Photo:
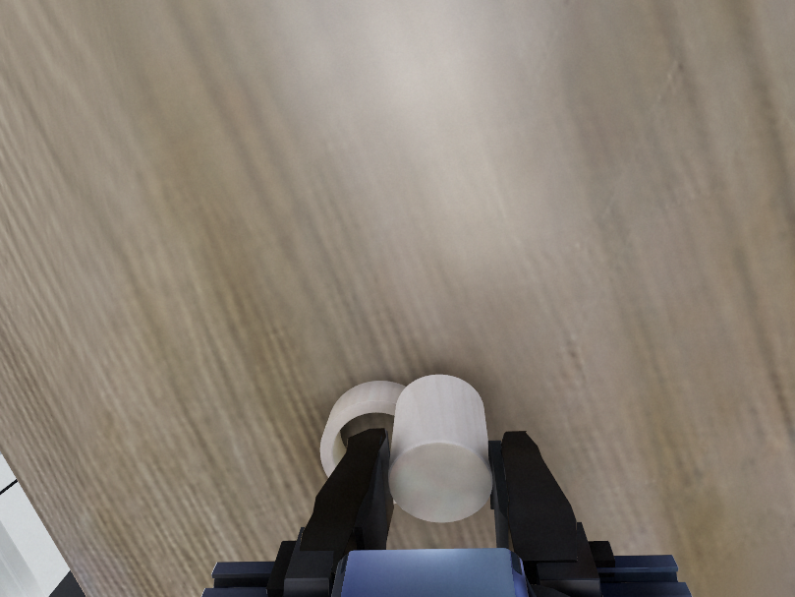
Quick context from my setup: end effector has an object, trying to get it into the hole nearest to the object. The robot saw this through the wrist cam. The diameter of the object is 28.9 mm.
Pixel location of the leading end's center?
(439, 411)

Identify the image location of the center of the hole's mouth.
(378, 455)

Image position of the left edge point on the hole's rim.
(332, 450)

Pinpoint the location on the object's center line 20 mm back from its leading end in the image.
(439, 456)

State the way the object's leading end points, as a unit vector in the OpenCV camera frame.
[0.04, -0.33, 0.94]

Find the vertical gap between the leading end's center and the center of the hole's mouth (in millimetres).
5.9 mm

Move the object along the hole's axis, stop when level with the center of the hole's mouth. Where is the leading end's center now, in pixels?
(439, 402)

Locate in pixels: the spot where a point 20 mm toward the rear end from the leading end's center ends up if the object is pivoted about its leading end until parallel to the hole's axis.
(440, 449)

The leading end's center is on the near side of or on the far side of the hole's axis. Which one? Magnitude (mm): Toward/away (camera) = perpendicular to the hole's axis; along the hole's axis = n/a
near side, 22.2 mm

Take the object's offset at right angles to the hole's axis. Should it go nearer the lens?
No

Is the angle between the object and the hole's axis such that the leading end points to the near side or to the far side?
near side

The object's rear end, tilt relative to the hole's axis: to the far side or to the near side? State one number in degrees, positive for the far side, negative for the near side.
8
